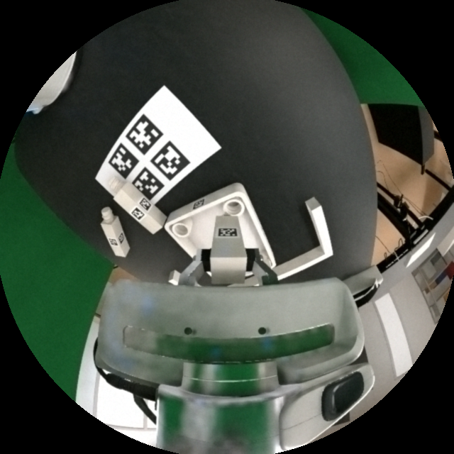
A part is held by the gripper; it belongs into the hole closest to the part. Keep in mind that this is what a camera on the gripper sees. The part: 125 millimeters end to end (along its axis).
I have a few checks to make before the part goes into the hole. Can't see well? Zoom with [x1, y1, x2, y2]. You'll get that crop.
[190, 170, 290, 270]
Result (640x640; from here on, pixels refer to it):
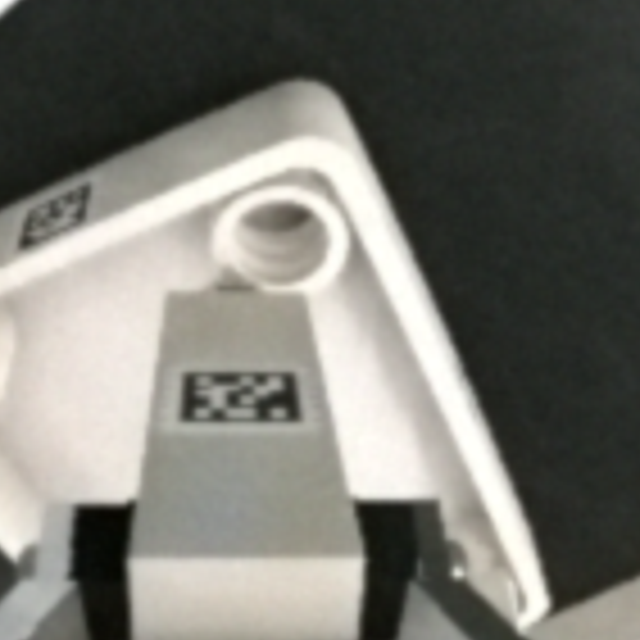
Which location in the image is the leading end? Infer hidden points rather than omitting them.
(234, 313)
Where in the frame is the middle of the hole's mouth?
(279, 244)
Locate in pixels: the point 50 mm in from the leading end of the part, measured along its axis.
(237, 403)
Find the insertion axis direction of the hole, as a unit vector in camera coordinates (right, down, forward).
[-0.01, -0.64, 0.76]
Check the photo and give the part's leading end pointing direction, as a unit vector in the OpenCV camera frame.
[-0.01, -0.40, 0.92]
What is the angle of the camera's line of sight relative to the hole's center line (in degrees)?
34°
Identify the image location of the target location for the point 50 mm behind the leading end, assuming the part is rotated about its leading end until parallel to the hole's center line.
(237, 460)
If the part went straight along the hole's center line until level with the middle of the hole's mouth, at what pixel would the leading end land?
(234, 301)
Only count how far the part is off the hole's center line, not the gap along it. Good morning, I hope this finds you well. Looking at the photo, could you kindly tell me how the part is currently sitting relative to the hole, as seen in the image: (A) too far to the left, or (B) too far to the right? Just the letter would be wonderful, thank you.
A
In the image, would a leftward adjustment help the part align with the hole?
No
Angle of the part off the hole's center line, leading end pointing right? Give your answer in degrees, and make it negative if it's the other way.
-1
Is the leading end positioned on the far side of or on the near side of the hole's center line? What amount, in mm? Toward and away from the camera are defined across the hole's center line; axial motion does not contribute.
Far side, 16.2 mm
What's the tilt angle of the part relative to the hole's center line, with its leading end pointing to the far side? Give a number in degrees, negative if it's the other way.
16
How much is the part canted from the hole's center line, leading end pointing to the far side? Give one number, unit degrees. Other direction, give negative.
16
